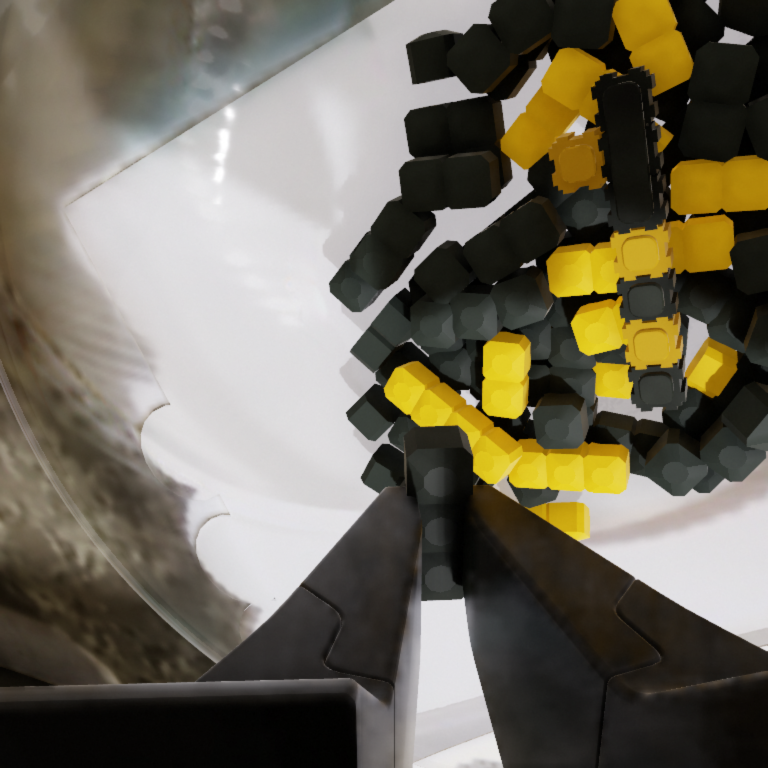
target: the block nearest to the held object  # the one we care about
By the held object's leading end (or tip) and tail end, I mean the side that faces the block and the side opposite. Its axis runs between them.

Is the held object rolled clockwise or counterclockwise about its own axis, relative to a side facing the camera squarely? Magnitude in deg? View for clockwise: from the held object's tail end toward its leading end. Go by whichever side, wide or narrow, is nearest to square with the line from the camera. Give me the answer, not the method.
8° clockwise

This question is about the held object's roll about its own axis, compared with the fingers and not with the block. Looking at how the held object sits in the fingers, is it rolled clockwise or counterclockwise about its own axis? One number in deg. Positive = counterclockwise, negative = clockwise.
1

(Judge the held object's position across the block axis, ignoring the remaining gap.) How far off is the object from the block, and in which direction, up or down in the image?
2.2 mm down

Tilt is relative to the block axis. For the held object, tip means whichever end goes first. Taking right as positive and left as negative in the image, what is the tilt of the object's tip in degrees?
-23°

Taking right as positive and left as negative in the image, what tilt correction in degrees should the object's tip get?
23°

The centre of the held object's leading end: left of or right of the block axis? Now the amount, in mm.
0.4 mm right
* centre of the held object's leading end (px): (435, 501)
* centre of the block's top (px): (501, 382)
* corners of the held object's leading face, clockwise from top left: (403, 427), (467, 424), (465, 570), (406, 572)
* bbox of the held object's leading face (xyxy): [403, 424, 467, 572]
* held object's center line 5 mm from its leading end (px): (438, 521)
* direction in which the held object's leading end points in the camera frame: [-0.03, -0.38, 0.92]
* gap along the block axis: 39.6 mm
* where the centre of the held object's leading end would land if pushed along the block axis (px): (502, 394)
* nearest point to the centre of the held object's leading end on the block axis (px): (433, 487)
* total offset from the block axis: 2.3 mm
